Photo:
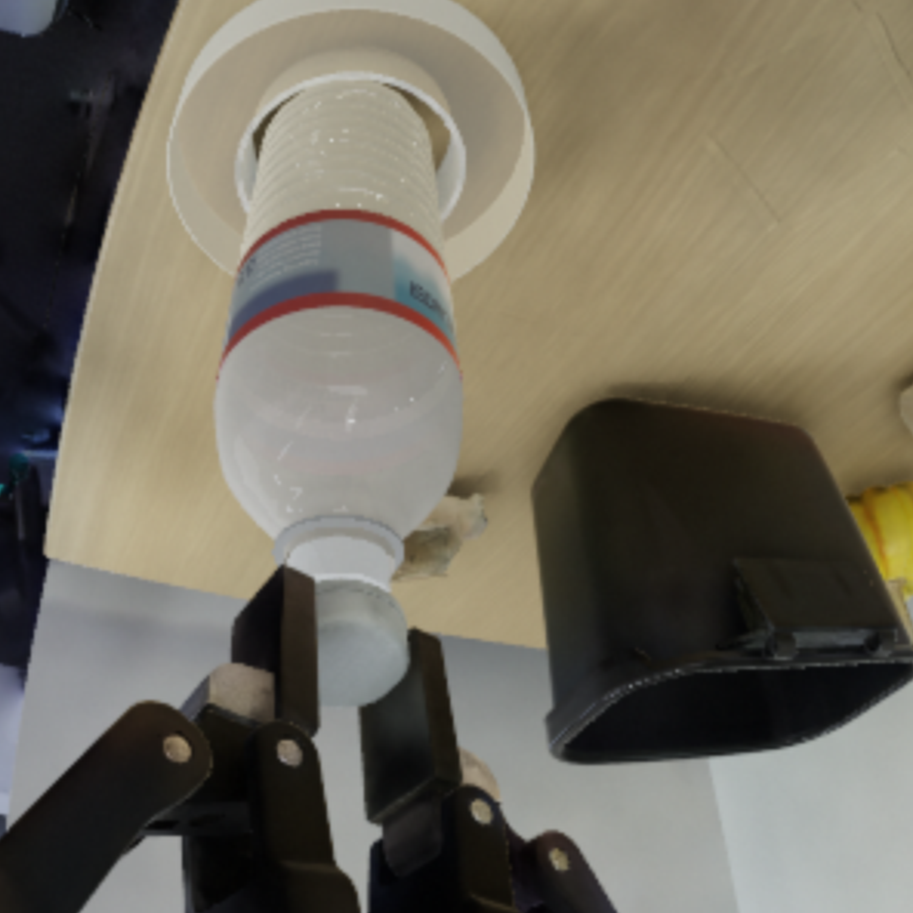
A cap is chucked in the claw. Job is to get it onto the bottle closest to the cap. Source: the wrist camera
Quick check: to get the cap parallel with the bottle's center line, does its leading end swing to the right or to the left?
Right
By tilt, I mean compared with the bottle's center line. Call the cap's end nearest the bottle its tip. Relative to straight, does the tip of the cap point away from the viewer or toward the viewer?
away
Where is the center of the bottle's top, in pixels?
(338, 598)
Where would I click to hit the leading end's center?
(339, 627)
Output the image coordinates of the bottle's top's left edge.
(286, 598)
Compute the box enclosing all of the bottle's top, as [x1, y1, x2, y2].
[287, 572, 391, 621]
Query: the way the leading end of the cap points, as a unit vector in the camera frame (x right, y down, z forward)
[-0.17, -0.55, 0.82]
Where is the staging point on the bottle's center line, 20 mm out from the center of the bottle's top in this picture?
(340, 685)
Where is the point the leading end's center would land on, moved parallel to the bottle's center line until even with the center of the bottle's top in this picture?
(338, 598)
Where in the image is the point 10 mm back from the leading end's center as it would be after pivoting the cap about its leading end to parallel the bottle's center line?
(340, 671)
